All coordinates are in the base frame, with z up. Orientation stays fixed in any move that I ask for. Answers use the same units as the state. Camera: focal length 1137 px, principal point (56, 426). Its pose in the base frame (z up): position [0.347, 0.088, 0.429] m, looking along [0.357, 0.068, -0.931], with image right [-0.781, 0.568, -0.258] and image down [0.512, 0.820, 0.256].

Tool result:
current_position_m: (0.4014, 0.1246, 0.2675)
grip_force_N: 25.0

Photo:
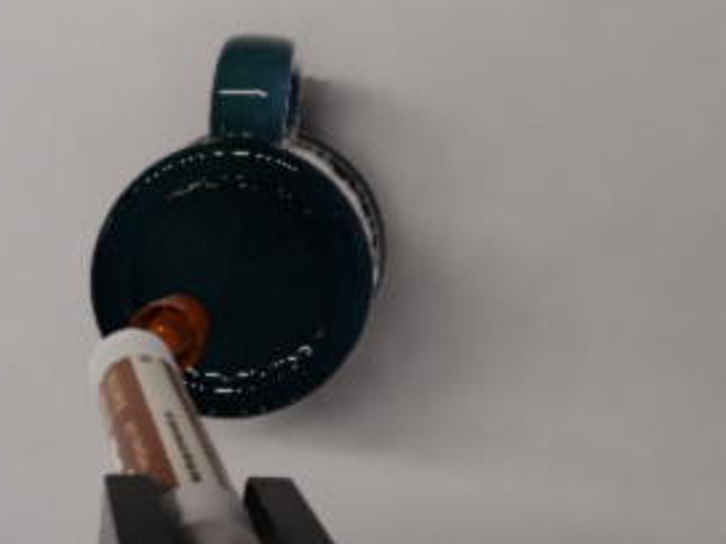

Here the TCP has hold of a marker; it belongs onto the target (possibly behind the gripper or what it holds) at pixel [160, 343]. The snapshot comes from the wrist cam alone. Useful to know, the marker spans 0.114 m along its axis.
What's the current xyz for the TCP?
(0.4014, 0.1246, 0.2675)
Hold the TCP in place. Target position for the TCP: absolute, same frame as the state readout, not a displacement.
(0.4014, 0.1246, 0.2675)
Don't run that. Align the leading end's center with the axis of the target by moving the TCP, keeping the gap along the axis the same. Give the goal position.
(0.3997, 0.1254, 0.2675)
